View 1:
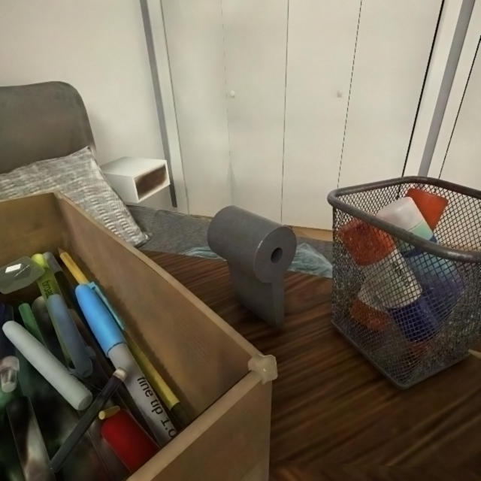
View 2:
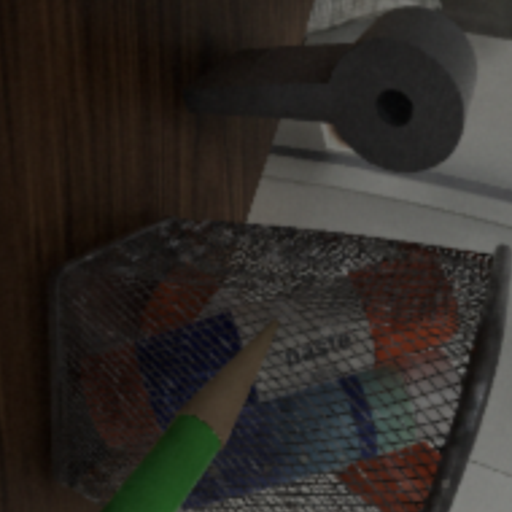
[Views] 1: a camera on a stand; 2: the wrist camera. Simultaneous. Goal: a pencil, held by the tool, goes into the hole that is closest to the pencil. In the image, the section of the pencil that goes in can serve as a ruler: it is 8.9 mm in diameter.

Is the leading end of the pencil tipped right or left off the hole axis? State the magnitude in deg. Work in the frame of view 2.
Right, 3°
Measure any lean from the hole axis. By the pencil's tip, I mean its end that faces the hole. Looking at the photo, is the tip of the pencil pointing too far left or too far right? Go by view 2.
It's pointing too far right.
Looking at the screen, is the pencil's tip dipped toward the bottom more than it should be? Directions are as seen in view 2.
No
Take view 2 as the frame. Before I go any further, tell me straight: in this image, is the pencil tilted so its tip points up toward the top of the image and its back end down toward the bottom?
Yes
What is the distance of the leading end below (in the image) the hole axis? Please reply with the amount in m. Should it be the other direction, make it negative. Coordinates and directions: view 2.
-0.002
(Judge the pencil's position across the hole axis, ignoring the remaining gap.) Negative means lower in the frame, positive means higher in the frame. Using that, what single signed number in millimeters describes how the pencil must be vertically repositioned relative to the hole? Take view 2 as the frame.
-2 mm
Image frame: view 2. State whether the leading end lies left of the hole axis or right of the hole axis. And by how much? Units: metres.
Right, 0.002 m
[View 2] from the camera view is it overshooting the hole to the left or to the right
to the right
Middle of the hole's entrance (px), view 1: (276, 255)
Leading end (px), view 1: (468, 350)
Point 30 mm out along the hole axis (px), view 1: (311, 273)
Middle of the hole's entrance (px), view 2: (394, 107)
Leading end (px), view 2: (276, 321)
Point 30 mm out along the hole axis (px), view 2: (373, 143)
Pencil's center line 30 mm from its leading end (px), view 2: (180, 456)
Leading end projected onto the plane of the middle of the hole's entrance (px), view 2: (402, 105)
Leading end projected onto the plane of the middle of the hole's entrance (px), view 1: (275, 252)
